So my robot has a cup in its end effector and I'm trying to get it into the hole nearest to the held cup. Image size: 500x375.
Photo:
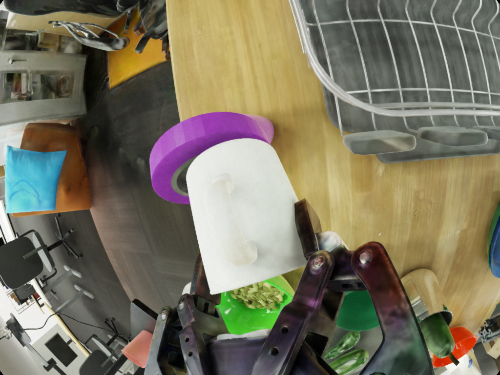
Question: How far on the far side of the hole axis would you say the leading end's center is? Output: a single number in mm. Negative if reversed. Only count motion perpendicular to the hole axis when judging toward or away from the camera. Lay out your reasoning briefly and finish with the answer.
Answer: Leading end at (230, 164), hole at (214, 176)
Gap along the axis ≈ 11.4 mm
Pushed straight in, it lands at (226, 151)
Its miss has a component of 19.4 px nearer to the camera
Scale that way ≈ 0.65 px/mm
Offset = 19.4 / 0.65 = 29.8 mm
Answer: -29.8

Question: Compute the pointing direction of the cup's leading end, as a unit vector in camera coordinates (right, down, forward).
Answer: [-0.30, -0.86, 0.40]

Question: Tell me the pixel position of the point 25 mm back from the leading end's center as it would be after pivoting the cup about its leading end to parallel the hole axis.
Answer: (240, 193)
